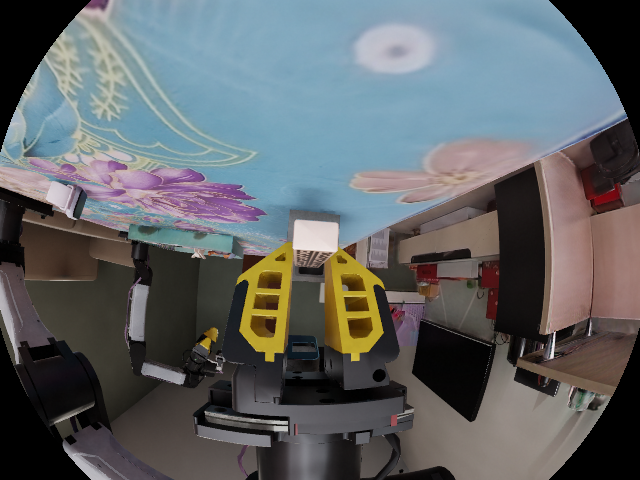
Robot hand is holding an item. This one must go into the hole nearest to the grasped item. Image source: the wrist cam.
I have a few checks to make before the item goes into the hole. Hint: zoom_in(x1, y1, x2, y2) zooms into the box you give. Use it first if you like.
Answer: zoom_in(260, 220, 360, 320)
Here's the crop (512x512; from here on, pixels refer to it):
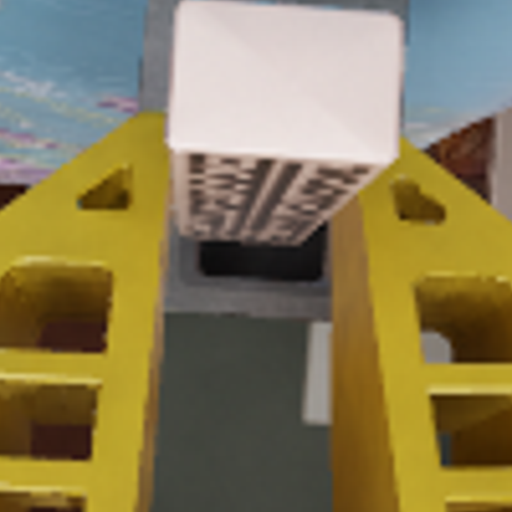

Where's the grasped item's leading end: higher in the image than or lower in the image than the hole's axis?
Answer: Higher

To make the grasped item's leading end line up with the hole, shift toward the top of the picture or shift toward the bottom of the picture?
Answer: Down

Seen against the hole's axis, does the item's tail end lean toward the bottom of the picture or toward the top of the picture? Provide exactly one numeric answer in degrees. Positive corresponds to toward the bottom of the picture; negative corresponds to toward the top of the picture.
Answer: -4

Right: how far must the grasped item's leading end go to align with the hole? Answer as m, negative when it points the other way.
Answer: 0.0043
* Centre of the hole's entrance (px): (269, 227)
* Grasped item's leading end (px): (241, 198)
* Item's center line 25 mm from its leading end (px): (249, 175)
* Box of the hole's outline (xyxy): [193, 168, 346, 286]
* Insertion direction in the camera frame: [-0.06, 0.14, 0.99]
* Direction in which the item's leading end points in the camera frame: [-0.10, 0.20, 0.98]
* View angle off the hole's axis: 3°

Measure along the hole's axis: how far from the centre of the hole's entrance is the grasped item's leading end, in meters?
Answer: Unclear when looking along the axis: about 0.0000 to 0.0110 m. A look from the side would help.
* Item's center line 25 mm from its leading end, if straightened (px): (243, 187)
